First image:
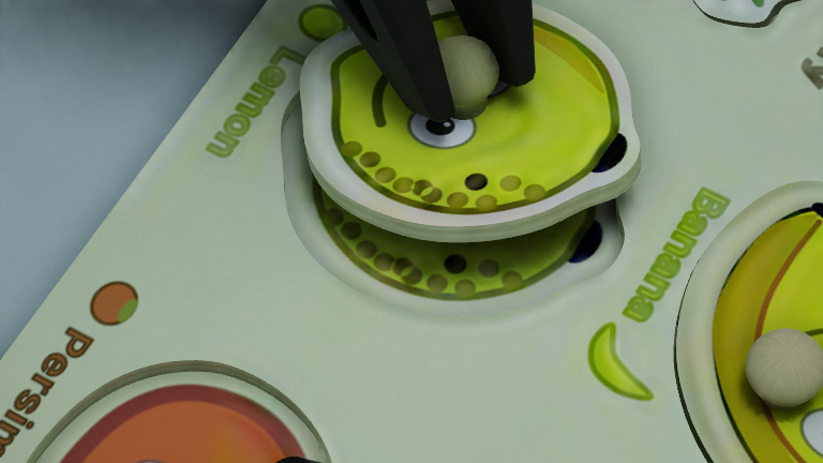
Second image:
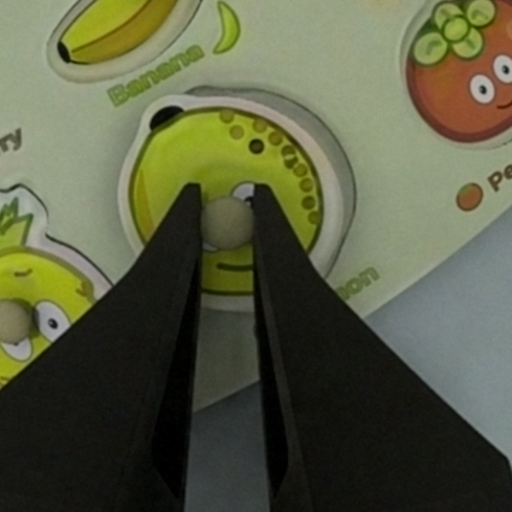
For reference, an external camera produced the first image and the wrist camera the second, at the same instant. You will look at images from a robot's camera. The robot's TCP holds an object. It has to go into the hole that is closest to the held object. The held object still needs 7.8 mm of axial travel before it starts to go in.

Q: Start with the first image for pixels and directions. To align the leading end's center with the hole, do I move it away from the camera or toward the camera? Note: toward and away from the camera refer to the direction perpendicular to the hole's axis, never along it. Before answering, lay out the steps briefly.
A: Leading end at (468, 123), hole at (449, 177)
Gap along the axis ≈ 7.8 mm
Pushed straight in, it lands at (467, 149)
Its miss has a component of 27.9 px away from the camera
Scale that way ≈ 5.37 px/mm
Offset = 27.9 / 5.37 = 5.2 mm
So: Toward

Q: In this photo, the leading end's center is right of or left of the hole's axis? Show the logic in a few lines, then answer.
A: Leading end at (468, 123), hole at (449, 177)
Gap along the axis ≈ 7.8 mm
Pushed straight in, it lands at (467, 149)
Its miss has a component of 18.2 px right
Scale that way ≈ 6.31 px/mm
Offset = 18.2 / 6.31 = 2.9 mm
So: Right

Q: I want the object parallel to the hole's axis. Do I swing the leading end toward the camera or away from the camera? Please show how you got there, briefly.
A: If it were straight, the object would be seen about 33° from end-on
It's seen about 44° from end-on
Its back end leans 44 - 33 = 11° away from the camera, so its leading end points toward the camera
So: Away
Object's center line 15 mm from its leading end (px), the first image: (458, 56)
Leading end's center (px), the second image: (229, 206)
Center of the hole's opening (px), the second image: (251, 192)
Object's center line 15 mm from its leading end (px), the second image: (228, 225)
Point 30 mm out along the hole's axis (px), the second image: (253, 196)
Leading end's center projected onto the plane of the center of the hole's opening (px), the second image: (230, 205)

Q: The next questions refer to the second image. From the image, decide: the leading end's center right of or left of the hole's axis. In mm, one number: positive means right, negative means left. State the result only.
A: -5.0

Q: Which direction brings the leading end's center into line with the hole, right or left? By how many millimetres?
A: Right, 5.0 mm

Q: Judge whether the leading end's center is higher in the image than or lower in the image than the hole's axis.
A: Lower

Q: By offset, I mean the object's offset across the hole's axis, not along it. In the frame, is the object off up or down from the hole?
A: down
